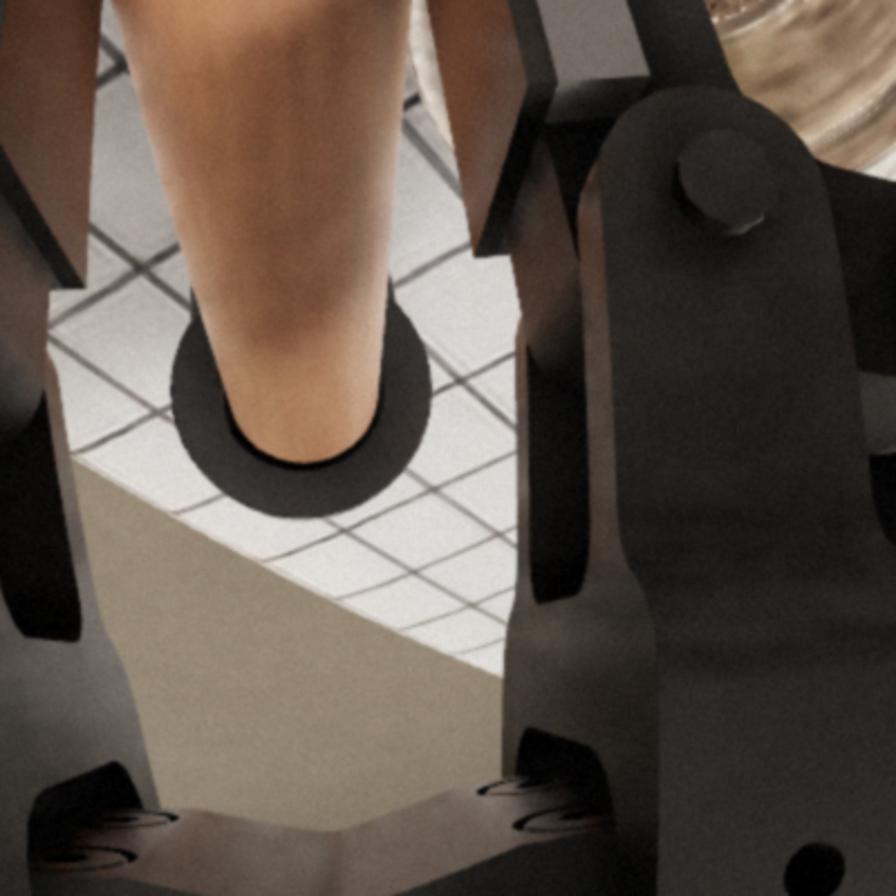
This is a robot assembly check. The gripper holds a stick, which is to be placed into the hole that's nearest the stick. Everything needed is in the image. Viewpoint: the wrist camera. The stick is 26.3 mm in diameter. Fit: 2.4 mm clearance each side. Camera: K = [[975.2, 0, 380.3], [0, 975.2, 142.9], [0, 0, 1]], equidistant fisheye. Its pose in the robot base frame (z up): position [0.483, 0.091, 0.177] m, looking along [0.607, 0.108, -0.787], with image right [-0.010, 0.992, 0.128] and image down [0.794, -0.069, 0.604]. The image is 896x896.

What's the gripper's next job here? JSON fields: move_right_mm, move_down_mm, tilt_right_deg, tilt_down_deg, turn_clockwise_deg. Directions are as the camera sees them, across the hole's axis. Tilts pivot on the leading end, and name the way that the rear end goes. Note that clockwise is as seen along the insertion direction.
{"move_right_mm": -0.6, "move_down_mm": -2.1, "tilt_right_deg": 2, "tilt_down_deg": 11, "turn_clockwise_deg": 0}
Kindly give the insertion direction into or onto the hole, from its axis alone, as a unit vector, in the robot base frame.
[0.87, 0.00, -0.49]
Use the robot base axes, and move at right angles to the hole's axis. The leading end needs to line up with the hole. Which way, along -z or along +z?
-z
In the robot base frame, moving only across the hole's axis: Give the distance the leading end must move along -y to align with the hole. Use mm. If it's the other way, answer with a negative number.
0.4
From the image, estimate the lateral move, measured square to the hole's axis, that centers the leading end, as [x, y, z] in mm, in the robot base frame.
[-1.1, -0.4, -1.9]
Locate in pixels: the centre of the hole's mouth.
(301, 387)
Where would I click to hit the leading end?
(304, 395)
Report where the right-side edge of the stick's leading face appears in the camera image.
(376, 396)
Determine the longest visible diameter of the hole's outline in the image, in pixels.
169
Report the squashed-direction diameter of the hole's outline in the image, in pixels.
163
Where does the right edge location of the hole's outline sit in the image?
(385, 388)
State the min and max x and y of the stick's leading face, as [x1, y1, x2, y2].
[232, 330, 375, 464]
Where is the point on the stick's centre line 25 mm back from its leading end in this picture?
(298, 342)
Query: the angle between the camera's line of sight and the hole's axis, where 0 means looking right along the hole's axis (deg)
9
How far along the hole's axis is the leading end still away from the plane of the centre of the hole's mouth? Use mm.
Unclear when looking along the axis: roughly 0 to 19 mm. A look from the side would settle it.
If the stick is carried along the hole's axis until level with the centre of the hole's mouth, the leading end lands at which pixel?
(304, 398)
